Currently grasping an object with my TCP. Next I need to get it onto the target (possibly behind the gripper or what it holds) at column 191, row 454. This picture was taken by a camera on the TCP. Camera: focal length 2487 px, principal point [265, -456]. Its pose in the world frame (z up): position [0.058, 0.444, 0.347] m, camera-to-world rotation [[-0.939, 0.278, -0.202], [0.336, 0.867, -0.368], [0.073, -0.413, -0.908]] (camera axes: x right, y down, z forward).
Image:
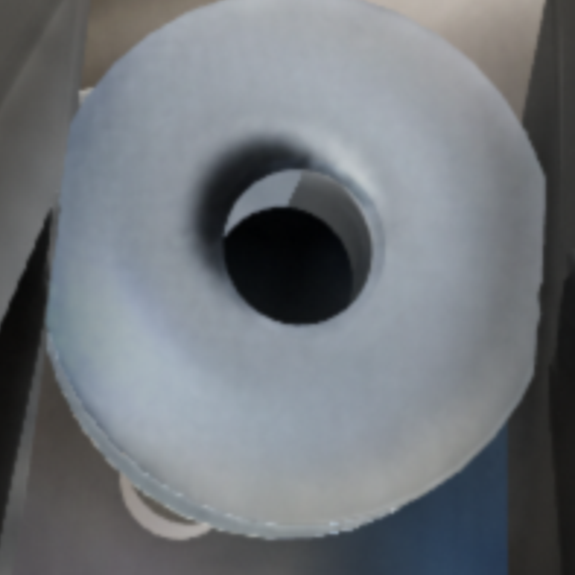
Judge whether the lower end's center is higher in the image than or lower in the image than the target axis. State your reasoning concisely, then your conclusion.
Lower end at [282, 278], target at [191, 454]
Gap along the axis ≈ 2.4 mm
Pushed straight on, it lands at [278, 286]
Its miss has a component of 168.6 px toward the top of the picture
Scale that way ≈ 24.15 px/mm
Offset = 168.6 / 24.15 = 7.0 mm
Answer: higher

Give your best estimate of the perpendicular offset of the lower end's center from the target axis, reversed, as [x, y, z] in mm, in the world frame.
[5.9, 5.3, 0.0]

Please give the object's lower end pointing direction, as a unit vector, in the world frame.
[0.00, 0.01, -1.00]

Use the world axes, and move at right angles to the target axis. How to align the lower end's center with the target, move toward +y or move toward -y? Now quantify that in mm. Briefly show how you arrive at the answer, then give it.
Move to the right ≈ -3.7 mm, along [-0.94, 0.34, 0.00]
Move toward the bottom of the picture ≈ 7.0 mm, along [0.34, 0.94, 0.00]
y: -3.7 × 0.34 + 7.0 × 0.94 = 5.3 mm
Answer: +y, 5.3 mm

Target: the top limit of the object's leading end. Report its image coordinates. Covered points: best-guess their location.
[281, 38]

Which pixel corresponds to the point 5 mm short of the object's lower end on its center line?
[292, 260]

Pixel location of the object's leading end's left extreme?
[39, 276]

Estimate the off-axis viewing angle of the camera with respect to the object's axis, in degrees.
10 degrees

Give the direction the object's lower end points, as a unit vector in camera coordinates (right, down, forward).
[-0.07, 0.42, 0.90]

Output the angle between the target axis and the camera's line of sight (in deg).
5 degrees

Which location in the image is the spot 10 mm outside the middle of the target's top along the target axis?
[203, 433]

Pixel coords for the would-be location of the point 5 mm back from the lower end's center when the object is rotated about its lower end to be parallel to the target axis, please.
[292, 261]

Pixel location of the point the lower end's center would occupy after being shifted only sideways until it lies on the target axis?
[193, 449]
